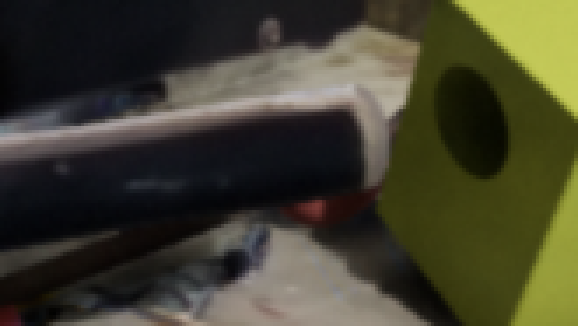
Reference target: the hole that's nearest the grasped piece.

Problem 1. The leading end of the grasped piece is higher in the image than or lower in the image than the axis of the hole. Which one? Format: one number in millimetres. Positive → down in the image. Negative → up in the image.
-1.5

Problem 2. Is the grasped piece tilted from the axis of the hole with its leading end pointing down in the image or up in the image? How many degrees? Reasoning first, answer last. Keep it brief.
Leading end at (363, 136)
50 mm back along its center line: (85, 179)
If it were straight, that would be at (86, 195)
The difference has a component of 16.0 px up in the image
At about 6.48 px/mm, that's 16.0 / 6.48 = 2.5 mm
Its tail end leans asin(2.5 / 50) = 3° that way, so its leading end points down in the image
So: 3° down
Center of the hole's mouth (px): (469, 122)
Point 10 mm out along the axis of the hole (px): (420, 133)
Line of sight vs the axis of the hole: 55°
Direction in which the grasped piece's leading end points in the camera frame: [0.93, -0.11, 0.34]
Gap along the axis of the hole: 18.9 mm
